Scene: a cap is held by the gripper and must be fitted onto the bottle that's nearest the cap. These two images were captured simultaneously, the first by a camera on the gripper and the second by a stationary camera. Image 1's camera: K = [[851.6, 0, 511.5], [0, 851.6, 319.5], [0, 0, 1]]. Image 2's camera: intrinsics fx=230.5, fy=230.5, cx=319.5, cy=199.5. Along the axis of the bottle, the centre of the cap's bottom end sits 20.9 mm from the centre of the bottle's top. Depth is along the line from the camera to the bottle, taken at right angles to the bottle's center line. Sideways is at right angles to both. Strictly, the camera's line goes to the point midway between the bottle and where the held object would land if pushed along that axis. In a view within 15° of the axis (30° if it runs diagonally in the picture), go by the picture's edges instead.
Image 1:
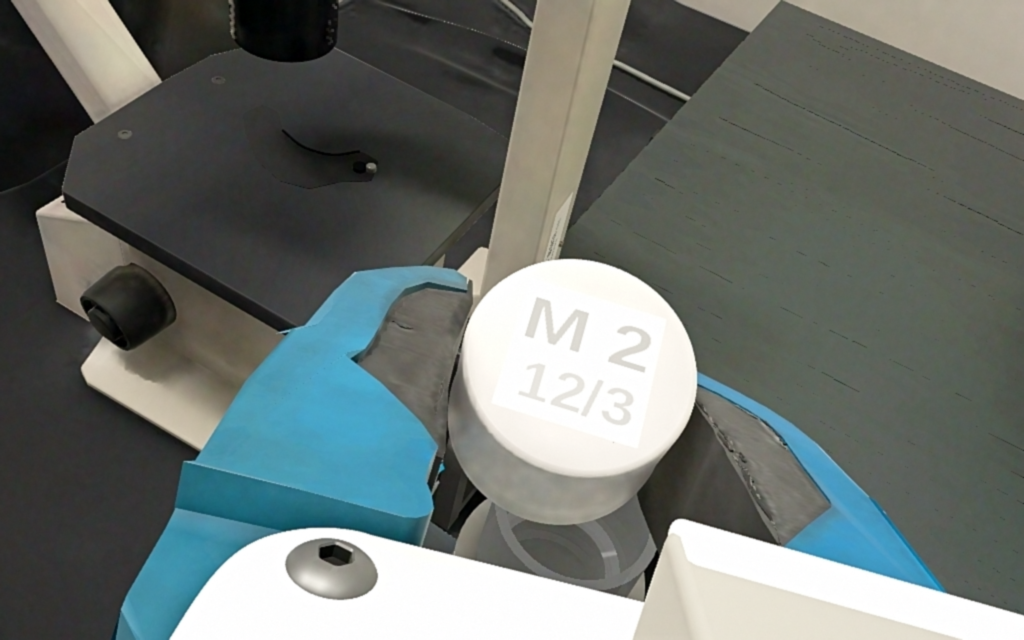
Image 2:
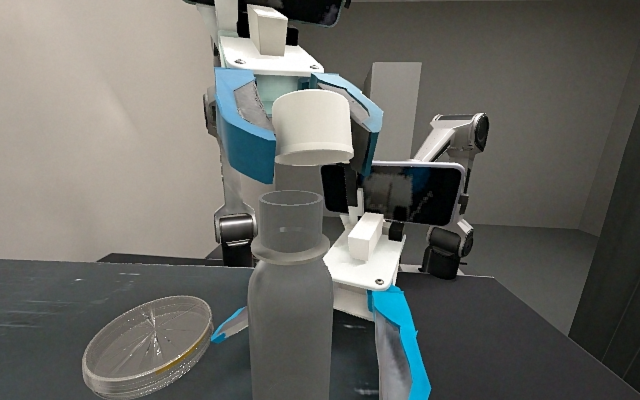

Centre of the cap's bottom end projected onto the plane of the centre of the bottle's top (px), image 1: [533, 475]
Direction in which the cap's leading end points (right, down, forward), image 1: [-0.12, 0.45, 0.89]
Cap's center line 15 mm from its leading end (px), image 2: [311, 130]
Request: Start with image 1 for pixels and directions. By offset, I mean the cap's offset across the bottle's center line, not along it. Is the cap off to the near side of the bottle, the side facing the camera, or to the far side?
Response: far
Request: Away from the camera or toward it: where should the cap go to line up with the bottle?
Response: Toward it
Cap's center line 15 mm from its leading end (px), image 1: [569, 387]
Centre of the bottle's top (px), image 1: [578, 509]
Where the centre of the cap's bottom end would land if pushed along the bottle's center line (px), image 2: [312, 198]
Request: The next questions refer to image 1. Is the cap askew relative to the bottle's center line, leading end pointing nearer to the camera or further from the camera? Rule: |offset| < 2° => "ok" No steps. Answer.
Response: Further
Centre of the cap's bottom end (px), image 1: [555, 417]
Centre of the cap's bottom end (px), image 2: [313, 158]
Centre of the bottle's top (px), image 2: [291, 196]
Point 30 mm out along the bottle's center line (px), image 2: [290, 140]
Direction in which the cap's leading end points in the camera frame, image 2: [0.05, 1.00, -0.01]
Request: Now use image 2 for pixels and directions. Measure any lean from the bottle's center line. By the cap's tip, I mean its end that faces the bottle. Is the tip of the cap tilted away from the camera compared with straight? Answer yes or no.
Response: no
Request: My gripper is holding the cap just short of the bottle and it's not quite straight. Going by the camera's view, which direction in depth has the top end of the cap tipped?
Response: Away from the camera
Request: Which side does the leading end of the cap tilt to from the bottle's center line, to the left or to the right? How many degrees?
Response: 4° right
